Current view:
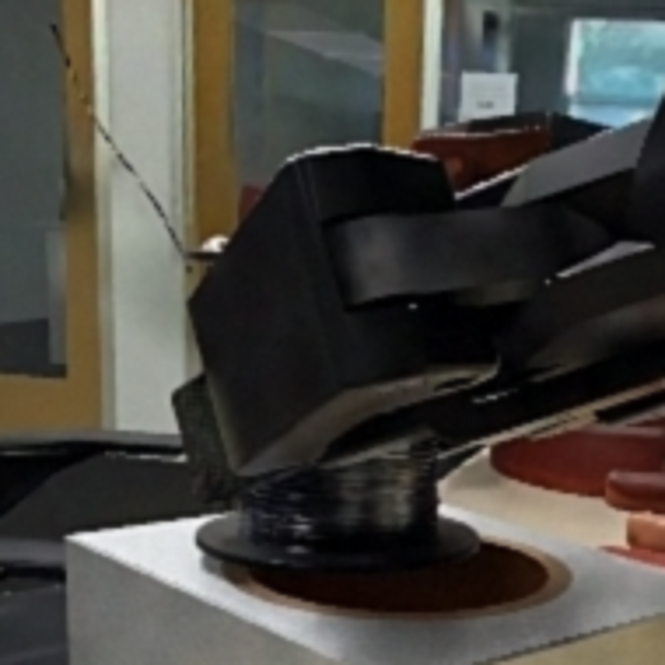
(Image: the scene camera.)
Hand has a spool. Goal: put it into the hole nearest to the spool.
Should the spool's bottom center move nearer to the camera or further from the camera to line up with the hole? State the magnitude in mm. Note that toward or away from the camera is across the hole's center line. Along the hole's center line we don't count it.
Hard to tell from this view: probably between 11 mm nearer and 0 mm. I'd look again from closer, or from another side.
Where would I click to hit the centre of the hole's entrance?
(399, 567)
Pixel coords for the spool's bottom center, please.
(339, 541)
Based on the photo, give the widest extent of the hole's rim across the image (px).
303
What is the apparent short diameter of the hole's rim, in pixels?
81
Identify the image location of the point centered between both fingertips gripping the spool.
(290, 436)
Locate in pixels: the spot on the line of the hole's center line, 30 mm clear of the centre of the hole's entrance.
(405, 413)
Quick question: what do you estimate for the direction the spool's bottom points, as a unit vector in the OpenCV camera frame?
[-0.04, 0.97, 0.23]
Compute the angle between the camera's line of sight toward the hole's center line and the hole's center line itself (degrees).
74
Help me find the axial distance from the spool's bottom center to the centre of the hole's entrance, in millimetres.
3
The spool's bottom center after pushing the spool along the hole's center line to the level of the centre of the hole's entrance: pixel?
(339, 556)
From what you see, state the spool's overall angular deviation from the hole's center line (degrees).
2
